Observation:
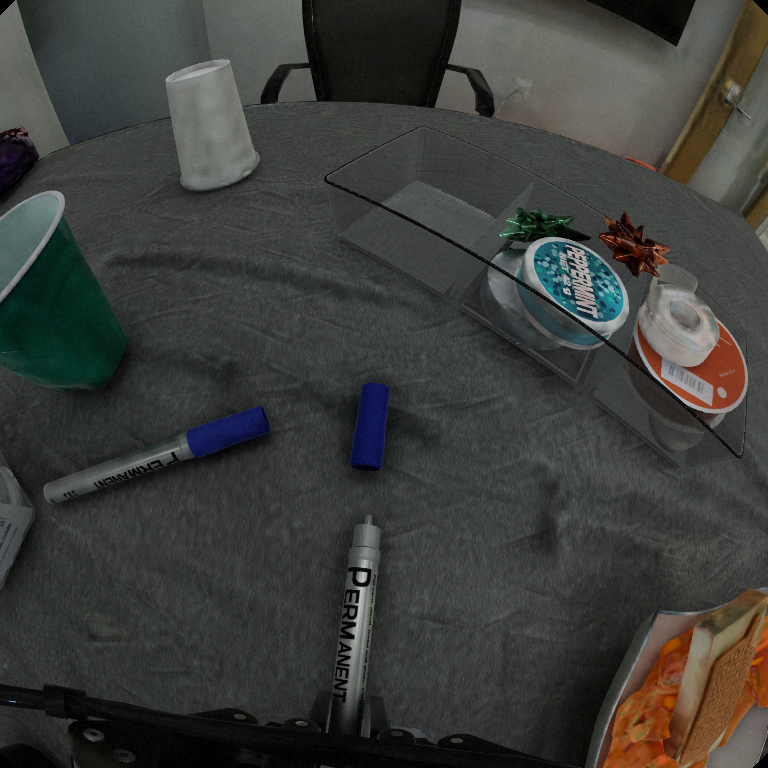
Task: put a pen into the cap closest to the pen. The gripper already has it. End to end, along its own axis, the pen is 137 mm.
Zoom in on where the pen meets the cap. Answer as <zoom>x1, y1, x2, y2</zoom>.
<zoom>280, 440, 480, 640</zoom>
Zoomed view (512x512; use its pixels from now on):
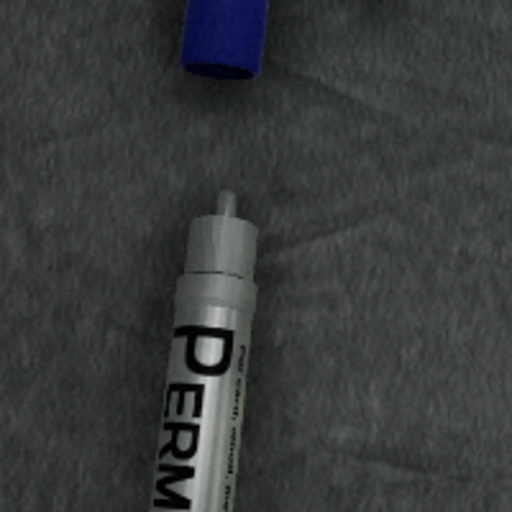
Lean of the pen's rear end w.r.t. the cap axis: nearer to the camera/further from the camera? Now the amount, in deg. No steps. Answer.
16° nearer
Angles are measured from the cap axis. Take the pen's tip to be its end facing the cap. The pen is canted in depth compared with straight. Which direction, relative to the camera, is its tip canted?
Away from the camera
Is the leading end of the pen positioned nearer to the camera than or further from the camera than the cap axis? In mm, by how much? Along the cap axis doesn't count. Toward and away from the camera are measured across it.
Can't tell exactly from this view: somewhere between 10.0 mm nearer and 1.0 mm further. A closer look or another angle would help.
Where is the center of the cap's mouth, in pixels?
[218, 71]
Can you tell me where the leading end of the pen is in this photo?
[228, 190]
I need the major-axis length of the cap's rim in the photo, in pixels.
71
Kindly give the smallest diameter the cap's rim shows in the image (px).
15
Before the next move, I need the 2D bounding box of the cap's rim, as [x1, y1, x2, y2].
[184, 62, 254, 79]
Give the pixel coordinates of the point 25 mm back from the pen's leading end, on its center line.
[214, 312]
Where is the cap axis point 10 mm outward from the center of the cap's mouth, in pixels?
[212, 119]
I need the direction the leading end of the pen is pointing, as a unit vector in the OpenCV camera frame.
[0.09, -0.75, 0.66]
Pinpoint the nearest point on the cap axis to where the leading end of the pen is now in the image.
[204, 187]
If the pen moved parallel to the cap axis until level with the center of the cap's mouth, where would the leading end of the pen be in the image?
[242, 73]
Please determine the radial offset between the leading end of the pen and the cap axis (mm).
4.8
